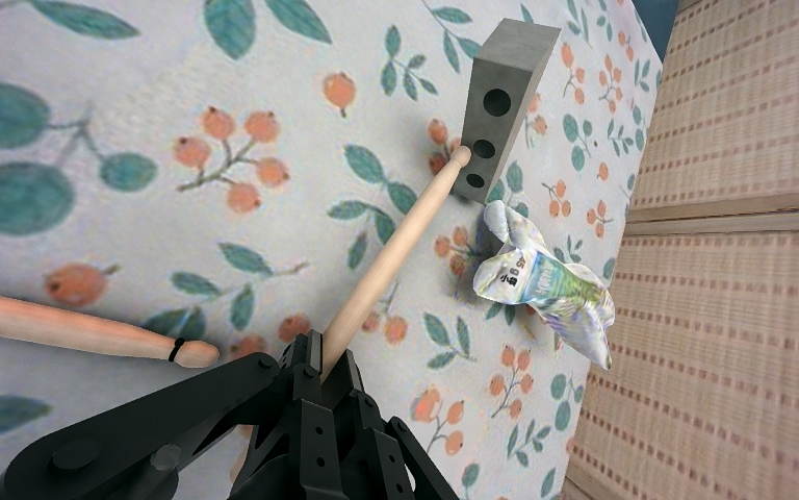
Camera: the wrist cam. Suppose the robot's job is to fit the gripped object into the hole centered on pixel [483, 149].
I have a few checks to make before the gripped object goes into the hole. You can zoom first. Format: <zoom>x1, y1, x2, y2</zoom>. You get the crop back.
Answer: <zoom>410, 110, 520, 220</zoom>
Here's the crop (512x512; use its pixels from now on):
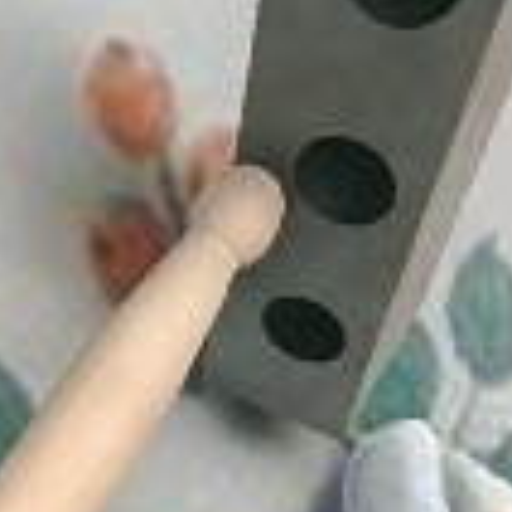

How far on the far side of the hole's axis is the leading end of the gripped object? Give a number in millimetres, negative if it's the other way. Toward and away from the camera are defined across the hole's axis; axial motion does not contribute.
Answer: 8.2

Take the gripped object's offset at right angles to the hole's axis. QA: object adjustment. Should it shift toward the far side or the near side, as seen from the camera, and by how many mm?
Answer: Near side, 8.2 mm

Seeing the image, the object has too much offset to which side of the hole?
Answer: The left

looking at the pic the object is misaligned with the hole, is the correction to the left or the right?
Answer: to the right

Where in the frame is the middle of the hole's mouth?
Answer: (343, 182)

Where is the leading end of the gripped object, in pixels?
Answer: (260, 179)

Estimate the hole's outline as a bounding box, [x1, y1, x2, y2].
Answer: [293, 136, 395, 226]

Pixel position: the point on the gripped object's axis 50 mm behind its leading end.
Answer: (97, 421)

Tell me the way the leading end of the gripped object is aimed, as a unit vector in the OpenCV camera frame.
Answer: [0.55, -0.81, 0.23]

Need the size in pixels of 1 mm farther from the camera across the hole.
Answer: 5.3

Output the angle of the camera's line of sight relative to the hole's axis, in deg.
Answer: 46°

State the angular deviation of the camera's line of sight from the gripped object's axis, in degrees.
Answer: 50°

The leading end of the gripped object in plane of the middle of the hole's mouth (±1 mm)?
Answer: yes

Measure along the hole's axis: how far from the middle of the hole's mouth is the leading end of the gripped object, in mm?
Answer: 0.3 mm

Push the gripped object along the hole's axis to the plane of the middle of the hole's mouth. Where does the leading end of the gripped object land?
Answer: (261, 178)

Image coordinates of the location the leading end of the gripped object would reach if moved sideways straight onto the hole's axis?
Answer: (342, 184)

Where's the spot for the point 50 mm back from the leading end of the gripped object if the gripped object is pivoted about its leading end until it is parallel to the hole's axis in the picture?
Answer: (99, 416)

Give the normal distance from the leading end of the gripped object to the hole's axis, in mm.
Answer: 13.6 mm

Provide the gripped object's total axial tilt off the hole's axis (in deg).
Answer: 2°
